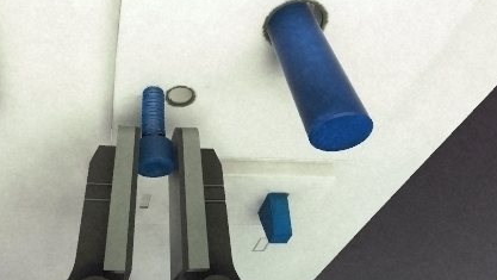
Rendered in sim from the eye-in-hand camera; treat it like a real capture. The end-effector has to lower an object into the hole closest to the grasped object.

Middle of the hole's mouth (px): (180, 96)
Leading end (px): (153, 92)
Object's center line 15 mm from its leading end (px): (154, 130)
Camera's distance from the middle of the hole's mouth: 14.7 cm
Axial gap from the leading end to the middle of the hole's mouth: 0.8 mm
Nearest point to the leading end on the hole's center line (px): (180, 98)
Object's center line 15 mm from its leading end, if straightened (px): (153, 128)
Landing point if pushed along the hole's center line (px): (153, 91)
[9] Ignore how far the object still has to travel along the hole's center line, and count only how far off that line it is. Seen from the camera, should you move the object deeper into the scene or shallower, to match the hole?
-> Deeper
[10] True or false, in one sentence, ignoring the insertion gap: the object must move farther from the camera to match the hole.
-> True, it must move farther from the camera.
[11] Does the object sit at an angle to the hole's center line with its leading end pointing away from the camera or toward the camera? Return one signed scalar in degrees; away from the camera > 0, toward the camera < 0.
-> -4
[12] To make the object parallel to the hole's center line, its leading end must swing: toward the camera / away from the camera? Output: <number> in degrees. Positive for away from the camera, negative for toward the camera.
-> 4
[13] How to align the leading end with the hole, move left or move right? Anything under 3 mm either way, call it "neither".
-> Right
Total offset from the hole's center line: 10.3 mm
